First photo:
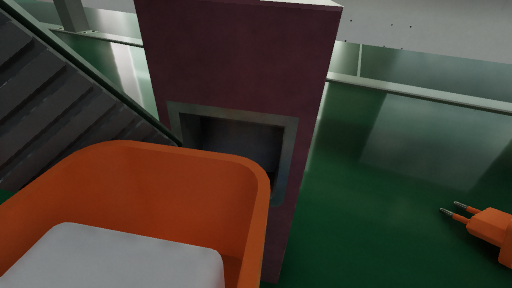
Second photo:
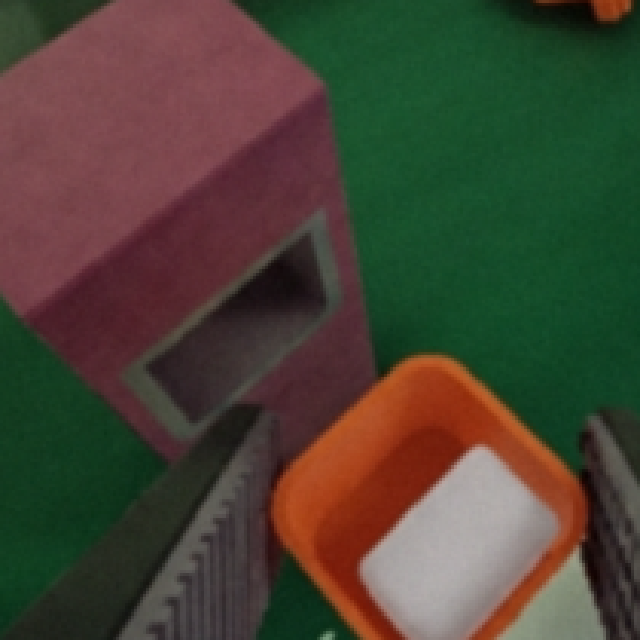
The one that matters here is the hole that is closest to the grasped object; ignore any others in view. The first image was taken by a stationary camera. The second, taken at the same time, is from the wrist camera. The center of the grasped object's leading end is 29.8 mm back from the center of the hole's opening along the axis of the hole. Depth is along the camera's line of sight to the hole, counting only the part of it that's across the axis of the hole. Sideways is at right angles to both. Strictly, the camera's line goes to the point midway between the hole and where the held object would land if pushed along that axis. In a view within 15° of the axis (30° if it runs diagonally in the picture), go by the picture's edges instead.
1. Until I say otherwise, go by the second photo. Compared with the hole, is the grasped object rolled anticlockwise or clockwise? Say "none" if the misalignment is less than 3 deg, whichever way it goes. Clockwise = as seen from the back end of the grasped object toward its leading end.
none
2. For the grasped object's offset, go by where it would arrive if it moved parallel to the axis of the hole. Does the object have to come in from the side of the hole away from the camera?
No
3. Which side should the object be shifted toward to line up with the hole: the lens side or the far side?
the far side
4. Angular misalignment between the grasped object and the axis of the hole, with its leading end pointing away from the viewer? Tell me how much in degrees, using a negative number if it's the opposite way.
-0.4
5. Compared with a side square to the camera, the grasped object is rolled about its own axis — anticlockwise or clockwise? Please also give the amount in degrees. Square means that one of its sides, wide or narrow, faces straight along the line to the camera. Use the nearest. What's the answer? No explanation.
clockwise, 6.2 deg
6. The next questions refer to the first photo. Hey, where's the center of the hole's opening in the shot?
(231,160)
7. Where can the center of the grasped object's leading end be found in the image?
(192,207)
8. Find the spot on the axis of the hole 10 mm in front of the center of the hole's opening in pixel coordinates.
(222,180)
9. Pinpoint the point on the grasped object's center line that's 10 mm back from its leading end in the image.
(170,250)
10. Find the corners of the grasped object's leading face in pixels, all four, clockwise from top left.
(109,137), (259,158), (252,257), (149,238)
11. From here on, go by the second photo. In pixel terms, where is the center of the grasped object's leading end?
(353,445)
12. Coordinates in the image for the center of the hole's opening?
(248,334)
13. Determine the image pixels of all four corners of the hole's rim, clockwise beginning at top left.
(144,367), (309,230), (329,309), (193,428)
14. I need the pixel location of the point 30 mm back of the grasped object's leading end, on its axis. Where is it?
(499,604)
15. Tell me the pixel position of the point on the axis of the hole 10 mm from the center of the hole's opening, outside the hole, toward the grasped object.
(284,374)
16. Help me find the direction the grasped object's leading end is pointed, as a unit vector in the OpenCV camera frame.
[-0.68, -0.61, 0.41]
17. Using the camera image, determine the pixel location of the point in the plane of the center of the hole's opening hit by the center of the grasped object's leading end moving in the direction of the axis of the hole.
(232,313)
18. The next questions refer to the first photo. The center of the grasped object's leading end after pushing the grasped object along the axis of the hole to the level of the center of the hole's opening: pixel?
(228,134)
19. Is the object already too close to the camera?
Yes
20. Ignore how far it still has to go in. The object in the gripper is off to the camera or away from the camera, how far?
To the camera, 10.0 mm.
